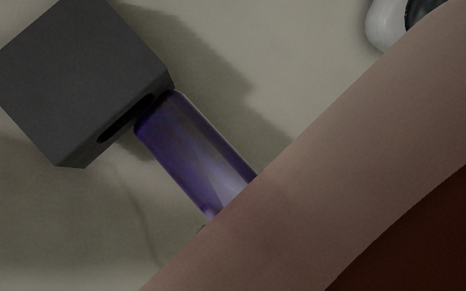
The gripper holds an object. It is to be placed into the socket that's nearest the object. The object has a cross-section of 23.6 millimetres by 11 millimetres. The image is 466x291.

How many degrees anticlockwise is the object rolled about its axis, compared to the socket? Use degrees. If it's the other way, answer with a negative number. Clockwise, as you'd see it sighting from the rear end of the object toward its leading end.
+14

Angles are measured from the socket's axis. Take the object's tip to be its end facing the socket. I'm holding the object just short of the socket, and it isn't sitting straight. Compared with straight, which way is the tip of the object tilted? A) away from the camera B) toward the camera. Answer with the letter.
A

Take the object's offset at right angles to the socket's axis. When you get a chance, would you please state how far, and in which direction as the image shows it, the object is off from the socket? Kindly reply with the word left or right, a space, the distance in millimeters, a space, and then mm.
right 9.8 mm

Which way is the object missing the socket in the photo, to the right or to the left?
It's missing it to the right.

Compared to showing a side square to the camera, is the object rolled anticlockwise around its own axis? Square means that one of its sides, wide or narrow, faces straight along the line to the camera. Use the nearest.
Yes

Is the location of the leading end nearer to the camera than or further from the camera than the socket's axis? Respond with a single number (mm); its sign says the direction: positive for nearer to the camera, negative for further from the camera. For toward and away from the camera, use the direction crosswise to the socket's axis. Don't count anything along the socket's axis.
-10.1

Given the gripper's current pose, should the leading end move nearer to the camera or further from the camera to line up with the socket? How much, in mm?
10.1 mm nearer
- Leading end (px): [152, 106]
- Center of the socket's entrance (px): [126, 118]
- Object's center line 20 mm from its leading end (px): [186, 144]
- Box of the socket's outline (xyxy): [95, 92, 154, 143]
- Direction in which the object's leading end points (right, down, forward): [-0.66, -0.71, 0.22]
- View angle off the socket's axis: 76°
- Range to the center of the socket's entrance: 15.7 cm

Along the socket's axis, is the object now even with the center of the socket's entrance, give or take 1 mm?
Yes
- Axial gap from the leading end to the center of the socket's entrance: 0.8 mm
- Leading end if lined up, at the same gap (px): [127, 119]
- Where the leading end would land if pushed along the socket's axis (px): [150, 105]
